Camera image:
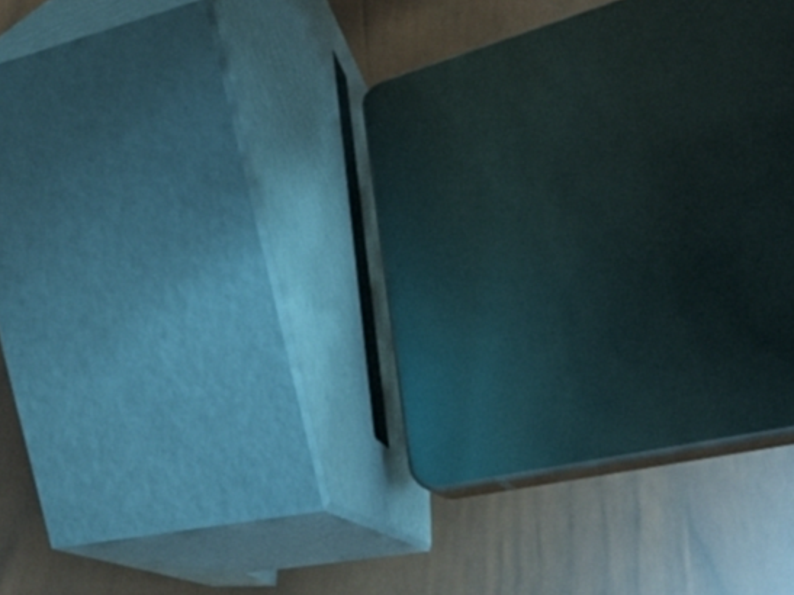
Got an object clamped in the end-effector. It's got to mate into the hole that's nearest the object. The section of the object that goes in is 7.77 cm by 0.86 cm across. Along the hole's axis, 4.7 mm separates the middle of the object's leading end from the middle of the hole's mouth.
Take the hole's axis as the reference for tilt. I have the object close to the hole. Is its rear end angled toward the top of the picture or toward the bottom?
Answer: Top
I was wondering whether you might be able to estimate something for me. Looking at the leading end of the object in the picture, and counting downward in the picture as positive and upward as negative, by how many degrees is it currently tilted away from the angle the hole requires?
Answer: +3°
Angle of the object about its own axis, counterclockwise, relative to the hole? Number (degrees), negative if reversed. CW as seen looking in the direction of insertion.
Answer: -1
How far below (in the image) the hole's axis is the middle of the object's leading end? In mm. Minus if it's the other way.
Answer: 8.8
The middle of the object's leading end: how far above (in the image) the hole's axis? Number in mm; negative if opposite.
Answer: -8.8
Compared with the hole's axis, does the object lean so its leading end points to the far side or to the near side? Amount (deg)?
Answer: Far side, 4°
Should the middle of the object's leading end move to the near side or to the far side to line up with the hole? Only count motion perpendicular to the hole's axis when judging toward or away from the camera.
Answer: Far side
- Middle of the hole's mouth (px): (358, 228)
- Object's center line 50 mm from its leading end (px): (690, 193)
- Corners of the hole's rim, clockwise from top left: (332, 47), (346, 76), (389, 449), (374, 437)
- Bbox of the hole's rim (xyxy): [332, 47, 389, 449]
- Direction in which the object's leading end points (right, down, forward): [-0.92, 0.26, 0.31]
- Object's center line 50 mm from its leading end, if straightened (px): (690, 208)
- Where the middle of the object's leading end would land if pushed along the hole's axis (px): (363, 277)
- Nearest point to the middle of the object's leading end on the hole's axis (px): (383, 223)
